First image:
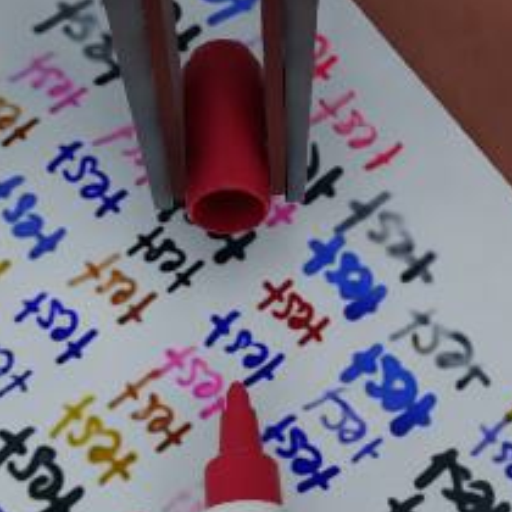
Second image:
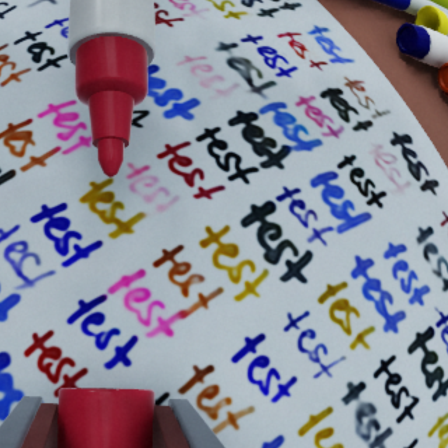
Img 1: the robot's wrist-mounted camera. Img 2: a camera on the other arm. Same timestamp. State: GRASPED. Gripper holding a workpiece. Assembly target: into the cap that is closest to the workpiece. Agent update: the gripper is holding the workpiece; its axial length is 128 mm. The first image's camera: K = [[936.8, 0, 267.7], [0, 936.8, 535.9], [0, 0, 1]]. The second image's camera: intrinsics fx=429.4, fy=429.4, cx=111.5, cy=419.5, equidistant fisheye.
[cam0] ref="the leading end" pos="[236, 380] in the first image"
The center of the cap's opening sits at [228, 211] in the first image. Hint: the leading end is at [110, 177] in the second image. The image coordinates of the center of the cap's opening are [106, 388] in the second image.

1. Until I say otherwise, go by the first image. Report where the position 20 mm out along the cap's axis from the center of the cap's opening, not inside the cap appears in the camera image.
[233, 306]
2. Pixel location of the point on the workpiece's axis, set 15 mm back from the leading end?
[240, 456]
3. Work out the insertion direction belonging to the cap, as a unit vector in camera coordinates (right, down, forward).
[-0.05, -0.97, 0.24]
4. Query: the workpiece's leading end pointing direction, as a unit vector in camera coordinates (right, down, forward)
[-0.06, -0.93, 0.37]
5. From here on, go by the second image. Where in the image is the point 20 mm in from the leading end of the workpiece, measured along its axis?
[111, 83]
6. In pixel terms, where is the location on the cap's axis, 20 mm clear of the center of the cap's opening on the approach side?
[108, 273]
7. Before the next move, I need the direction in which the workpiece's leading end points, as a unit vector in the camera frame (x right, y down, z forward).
[-0.01, 0.98, 0.22]
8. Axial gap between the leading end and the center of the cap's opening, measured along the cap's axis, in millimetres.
36.6 mm
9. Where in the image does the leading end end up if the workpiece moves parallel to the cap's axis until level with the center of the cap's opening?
[106, 389]
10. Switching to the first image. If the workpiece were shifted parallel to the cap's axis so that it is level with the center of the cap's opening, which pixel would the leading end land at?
[228, 198]
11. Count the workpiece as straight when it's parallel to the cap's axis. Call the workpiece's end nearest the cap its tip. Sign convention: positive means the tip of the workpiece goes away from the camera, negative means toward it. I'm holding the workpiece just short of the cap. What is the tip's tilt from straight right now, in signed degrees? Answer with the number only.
8.0
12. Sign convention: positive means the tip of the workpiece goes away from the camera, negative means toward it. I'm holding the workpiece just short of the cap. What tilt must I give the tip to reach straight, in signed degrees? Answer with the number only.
-8.0
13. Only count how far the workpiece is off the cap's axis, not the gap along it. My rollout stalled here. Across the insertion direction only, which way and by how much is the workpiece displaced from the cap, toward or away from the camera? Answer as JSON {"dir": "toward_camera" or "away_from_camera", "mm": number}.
{"dir": "toward_camera", "mm": 4.2}
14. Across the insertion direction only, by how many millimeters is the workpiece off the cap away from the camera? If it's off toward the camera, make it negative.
-4.2 mm
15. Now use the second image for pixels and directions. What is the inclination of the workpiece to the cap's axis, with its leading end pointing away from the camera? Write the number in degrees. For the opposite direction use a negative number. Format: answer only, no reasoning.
8.0
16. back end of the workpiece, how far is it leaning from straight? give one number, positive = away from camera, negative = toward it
-8.0°
